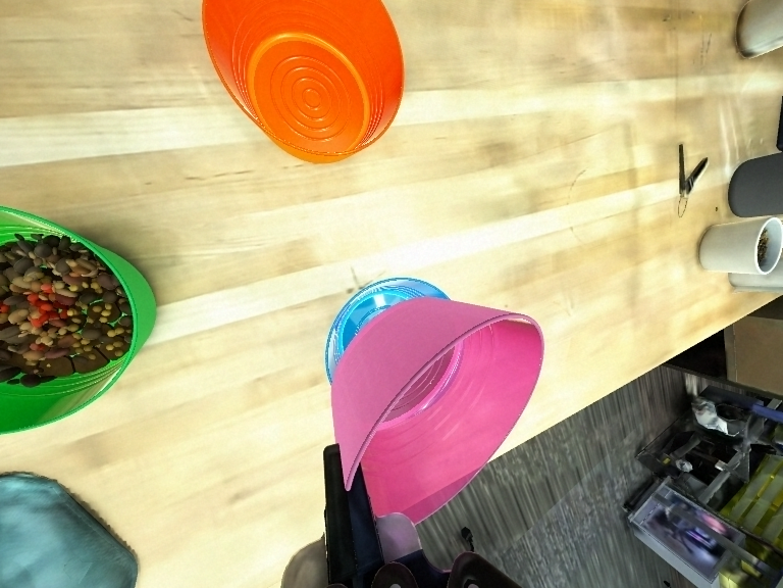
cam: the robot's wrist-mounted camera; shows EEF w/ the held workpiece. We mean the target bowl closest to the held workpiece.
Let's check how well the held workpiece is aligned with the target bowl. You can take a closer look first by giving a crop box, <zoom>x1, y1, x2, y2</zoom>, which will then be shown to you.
<zoom>210, 170, 560, 520</zoom>
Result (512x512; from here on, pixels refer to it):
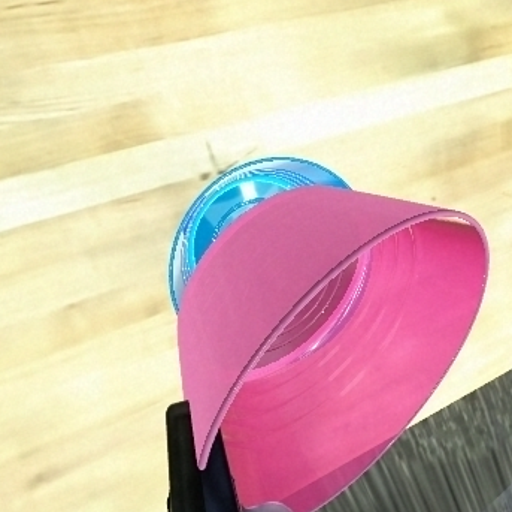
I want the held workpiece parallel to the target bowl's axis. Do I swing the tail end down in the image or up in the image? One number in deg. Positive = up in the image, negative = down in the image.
+16
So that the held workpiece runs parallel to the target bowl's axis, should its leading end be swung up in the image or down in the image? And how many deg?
Down, 16°
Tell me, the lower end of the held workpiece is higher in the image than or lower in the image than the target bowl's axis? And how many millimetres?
Higher, 8 mm
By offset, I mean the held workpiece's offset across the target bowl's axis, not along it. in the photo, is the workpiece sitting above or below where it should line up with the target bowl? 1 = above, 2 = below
1
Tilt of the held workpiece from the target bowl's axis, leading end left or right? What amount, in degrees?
Left, 15°
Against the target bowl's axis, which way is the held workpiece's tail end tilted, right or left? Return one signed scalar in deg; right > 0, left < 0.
+15
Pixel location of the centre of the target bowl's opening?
(279, 266)
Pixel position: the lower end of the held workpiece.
(284, 287)
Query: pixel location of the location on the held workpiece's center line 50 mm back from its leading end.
(375, 382)
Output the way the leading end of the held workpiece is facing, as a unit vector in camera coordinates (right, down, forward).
[-0.53, -0.38, 0.76]
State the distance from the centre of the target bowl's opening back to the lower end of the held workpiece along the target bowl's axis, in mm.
44 mm
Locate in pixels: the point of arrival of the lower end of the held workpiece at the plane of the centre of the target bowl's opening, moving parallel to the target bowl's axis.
(254, 254)
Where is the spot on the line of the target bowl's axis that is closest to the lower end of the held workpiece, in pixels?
(315, 300)
